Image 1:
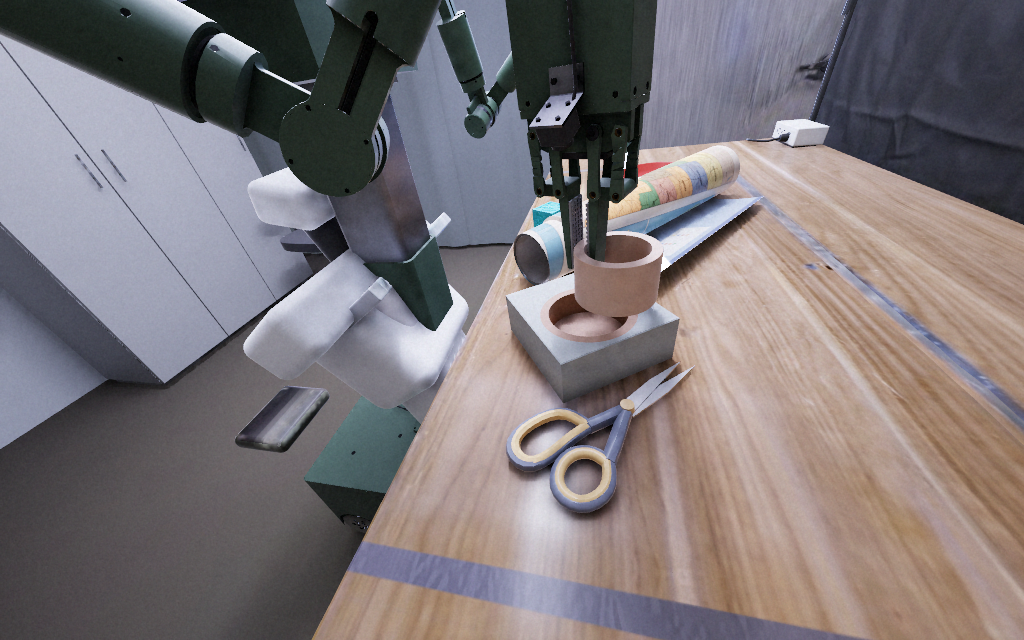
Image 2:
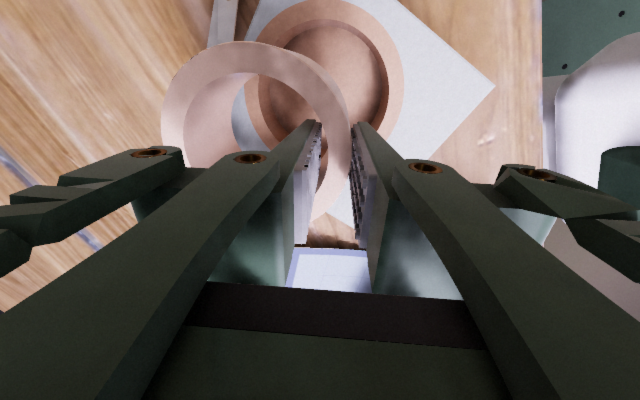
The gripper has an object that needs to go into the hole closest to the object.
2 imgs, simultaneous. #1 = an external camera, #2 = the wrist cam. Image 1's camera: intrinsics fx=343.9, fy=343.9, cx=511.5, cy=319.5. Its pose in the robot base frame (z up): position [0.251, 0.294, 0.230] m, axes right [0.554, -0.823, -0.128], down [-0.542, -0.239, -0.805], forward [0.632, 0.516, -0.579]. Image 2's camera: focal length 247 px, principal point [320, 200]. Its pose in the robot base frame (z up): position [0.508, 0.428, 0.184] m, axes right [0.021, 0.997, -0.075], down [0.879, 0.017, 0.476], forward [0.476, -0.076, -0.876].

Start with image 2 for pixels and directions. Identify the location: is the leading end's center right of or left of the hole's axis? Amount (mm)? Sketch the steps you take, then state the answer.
Leading end at [281, 127], hole at [322, 98]
Gap along the axis ≈ 19.6 mm
Pushed straight in, it lands at [287, 121]
Its miss has a component of 35.3 px left
Scale that way ≈ 1.55 px/mm
Offset = 35.3 / 1.55 = 22.8 mm
Answer: left, 22.8 mm
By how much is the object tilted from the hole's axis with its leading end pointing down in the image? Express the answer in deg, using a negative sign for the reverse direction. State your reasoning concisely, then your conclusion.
Leading end at [281, 127]
30 mm back along its center line: [268, 141]
If it were straight, that would be at [268, 141]
The difference has a component of 0.0 px down in the image
At about 2.07 px/mm, that's 0.0 / 2.07 = 0.0 mm
Its tail end leans asin(0.0 / 30) = 0° that way
Answer: 0
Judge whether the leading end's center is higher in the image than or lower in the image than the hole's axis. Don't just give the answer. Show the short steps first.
Leading end at [281, 127], hole at [322, 98]
Gap along the axis ≈ 19.6 mm
Pushed straight in, it lands at [287, 121]
Its miss has a component of 22.7 px down in the image
Scale that way ≈ 1.64 px/mm
Offset = 22.7 / 1.64 = 13.8 mm
Answer: lower
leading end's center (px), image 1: [614, 294]
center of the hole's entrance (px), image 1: [587, 311]
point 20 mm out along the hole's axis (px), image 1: [587, 295]
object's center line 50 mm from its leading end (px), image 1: [617, 247]
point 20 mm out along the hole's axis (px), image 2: [320, 103]
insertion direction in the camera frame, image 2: [0.07, -0.48, 0.88]
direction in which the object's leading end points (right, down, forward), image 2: [0.08, -0.48, 0.88]
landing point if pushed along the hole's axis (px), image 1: [613, 310]
